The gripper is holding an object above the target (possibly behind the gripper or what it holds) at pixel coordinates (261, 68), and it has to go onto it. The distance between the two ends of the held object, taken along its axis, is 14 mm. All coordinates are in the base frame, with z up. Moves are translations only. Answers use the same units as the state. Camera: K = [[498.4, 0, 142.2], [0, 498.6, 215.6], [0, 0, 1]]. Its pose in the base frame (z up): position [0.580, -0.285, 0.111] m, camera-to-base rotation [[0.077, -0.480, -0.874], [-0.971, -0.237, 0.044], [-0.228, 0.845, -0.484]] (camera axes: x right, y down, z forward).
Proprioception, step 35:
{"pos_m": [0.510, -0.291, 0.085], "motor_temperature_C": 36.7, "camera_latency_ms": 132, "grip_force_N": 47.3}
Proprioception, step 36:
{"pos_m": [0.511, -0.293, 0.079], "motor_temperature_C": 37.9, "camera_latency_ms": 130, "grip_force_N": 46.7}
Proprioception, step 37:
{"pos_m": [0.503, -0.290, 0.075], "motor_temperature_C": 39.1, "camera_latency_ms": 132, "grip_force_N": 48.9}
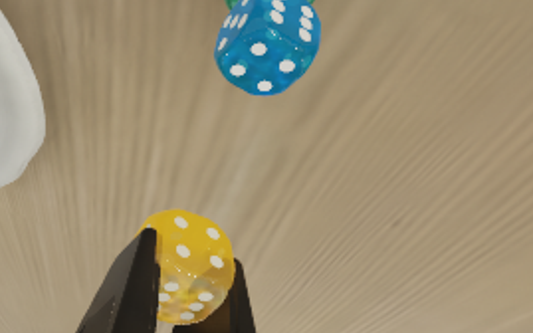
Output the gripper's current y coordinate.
-0.290
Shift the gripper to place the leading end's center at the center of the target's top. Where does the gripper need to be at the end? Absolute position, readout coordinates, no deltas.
[0.519, -0.298, 0.047]
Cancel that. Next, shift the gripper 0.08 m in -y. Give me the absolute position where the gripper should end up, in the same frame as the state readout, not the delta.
[0.503, -0.370, 0.075]
